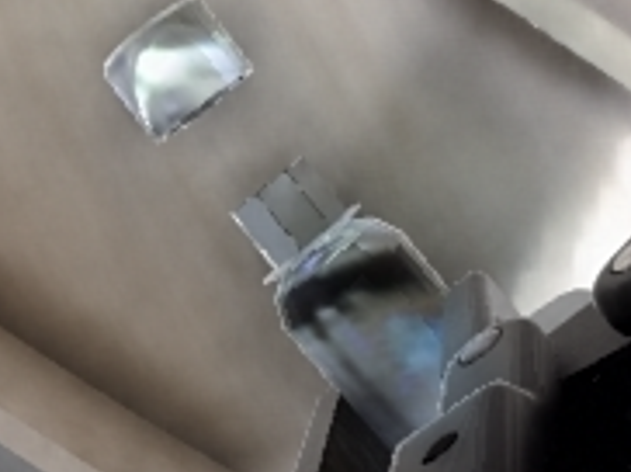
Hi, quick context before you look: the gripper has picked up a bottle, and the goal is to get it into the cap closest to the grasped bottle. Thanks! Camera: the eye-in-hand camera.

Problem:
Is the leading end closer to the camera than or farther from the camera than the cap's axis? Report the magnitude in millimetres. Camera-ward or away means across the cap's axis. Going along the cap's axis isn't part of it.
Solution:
Hard to tell from this view: somewhere between 27.0 mm closer and 4.0 mm farther. I'd look again from closer, or from another side.
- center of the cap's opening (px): [204, 106]
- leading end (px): [266, 185]
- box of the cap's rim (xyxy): [163, 73, 246, 138]
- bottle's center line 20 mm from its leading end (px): [356, 295]
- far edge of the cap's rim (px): [206, 108]
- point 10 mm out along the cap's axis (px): [248, 161]
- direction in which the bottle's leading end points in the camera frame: [-0.62, -0.78, -0.06]
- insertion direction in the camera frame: [-0.61, -0.79, -0.08]
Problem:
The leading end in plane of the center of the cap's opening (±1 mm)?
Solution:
no
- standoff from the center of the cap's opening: 14.2 mm
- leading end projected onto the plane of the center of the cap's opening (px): [204, 105]
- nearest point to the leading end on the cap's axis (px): [266, 184]
